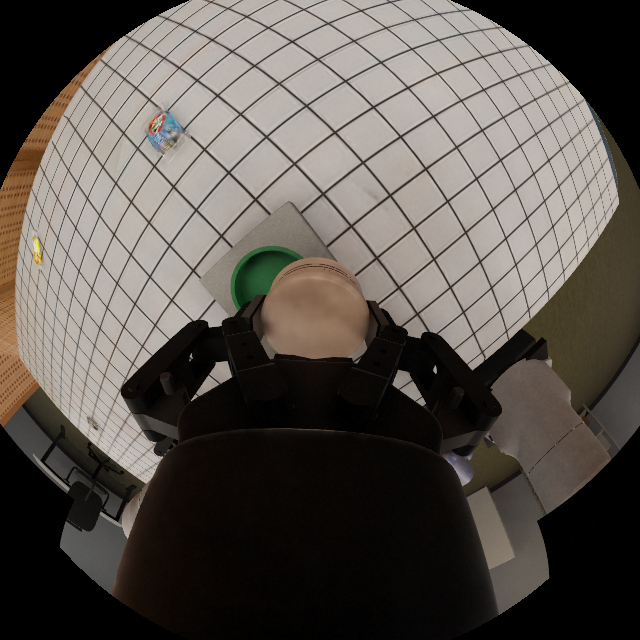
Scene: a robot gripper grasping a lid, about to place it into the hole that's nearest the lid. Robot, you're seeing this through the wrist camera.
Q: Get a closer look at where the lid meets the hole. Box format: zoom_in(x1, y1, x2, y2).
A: zoom_in(200, 130, 490, 420)
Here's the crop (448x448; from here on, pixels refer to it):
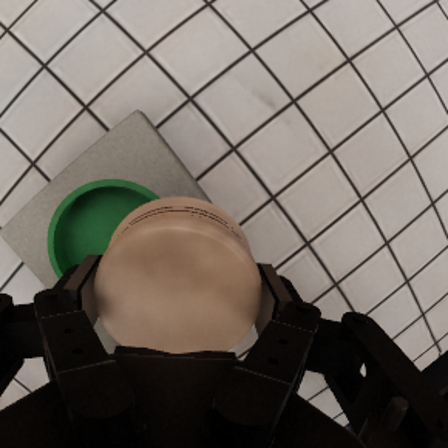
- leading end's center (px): [179, 266]
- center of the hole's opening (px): [112, 248]
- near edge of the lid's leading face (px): [202, 199]
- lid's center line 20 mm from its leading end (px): [178, 289]
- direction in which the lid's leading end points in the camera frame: [0.01, -0.52, 0.85]
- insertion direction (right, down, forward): [-0.01, -0.42, 0.91]
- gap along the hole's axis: 30 mm
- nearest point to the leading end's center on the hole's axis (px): [101, 269]
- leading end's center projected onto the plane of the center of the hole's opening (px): [179, 245]
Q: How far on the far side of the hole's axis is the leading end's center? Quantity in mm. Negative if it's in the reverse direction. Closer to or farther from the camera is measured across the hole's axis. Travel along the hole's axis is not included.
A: -12
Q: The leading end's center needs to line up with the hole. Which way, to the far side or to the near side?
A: far side
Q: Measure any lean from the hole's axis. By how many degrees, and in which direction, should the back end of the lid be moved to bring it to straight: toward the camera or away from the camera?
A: 6°, toward the camera
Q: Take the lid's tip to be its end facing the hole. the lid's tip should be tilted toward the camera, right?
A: no
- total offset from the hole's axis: 35 mm
